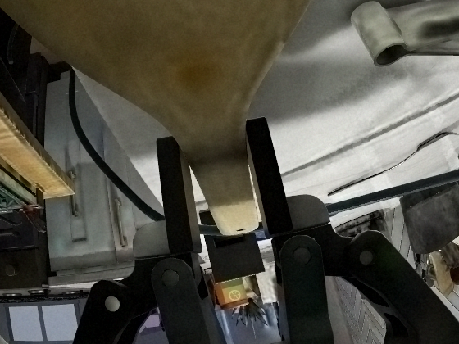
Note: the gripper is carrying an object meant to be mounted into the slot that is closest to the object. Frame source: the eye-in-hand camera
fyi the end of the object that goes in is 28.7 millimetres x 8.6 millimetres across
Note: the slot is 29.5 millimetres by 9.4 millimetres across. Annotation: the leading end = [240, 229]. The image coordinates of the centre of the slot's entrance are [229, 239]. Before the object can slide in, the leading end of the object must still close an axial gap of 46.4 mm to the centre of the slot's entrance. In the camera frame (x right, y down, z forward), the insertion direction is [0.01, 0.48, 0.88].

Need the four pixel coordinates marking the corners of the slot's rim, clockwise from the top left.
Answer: [212, 238], [243, 231], [246, 240], [215, 248]
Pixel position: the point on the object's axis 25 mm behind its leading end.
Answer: [238, 223]
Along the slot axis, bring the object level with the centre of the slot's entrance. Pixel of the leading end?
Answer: [239, 236]
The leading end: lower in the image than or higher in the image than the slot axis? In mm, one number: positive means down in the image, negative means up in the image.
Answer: -3
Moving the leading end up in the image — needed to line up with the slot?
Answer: No
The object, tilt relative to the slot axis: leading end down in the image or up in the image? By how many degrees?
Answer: 1° down
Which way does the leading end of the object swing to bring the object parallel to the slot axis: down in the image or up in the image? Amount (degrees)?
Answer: 1° up
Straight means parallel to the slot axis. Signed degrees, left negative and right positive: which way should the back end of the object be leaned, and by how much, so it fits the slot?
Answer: +4°
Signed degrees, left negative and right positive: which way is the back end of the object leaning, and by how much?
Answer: -4°
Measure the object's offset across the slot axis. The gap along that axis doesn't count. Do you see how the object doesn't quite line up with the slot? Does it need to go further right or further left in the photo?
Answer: It needs to go further left.
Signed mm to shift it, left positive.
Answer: 9 mm
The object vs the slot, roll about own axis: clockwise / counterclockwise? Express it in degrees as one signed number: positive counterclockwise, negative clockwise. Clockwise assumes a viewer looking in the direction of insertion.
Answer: -3
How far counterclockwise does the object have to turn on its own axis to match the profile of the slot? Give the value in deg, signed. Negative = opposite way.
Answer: 3
